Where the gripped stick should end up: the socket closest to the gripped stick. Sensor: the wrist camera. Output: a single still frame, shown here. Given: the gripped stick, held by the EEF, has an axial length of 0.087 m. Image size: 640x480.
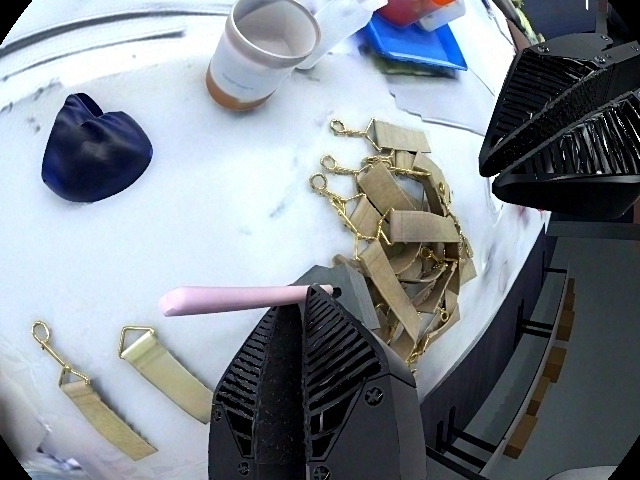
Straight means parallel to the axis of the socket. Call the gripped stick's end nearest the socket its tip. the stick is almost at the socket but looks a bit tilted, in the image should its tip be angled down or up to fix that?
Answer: its tip should be angled down.
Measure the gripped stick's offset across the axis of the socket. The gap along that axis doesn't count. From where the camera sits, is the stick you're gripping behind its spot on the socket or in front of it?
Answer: In front
